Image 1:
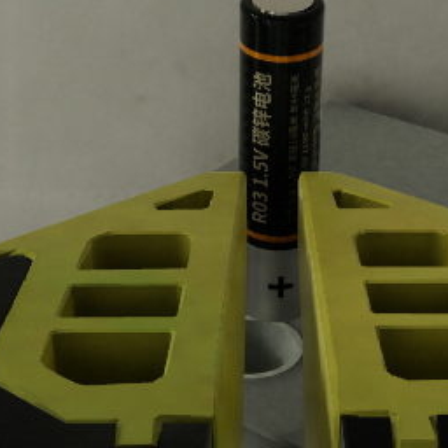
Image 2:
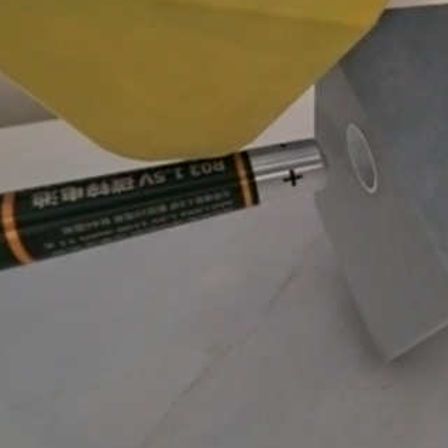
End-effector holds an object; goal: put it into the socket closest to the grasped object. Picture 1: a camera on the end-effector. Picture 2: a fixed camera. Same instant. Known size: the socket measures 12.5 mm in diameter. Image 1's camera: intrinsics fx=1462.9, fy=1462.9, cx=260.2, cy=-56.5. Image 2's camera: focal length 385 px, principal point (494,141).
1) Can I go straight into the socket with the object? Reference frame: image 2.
No. Tilt the object's tail end 4.5 degrees down in the image, pivoting on its leading end. Move the object 1.5 mm down in the image and 3.0 mm toward the camera. Then guide it straight in.
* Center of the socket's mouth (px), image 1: (248,345)
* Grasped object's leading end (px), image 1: (274,307)
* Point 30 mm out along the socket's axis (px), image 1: (250,139)
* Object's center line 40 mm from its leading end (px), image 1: (281,33)
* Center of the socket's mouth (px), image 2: (361,158)
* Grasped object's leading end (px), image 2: (325,161)
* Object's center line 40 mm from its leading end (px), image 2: (17,228)
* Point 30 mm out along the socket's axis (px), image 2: (172,217)
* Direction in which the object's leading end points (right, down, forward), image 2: [0.78, -0.19, 0.59]
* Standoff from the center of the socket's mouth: 5.8 mm
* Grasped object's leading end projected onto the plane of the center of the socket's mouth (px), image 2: (354,153)
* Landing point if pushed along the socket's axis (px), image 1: (274,345)

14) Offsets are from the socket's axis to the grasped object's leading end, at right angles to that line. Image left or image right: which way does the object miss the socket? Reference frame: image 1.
Image right

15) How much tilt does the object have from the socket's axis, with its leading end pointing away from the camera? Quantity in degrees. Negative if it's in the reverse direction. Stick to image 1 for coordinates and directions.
4.9
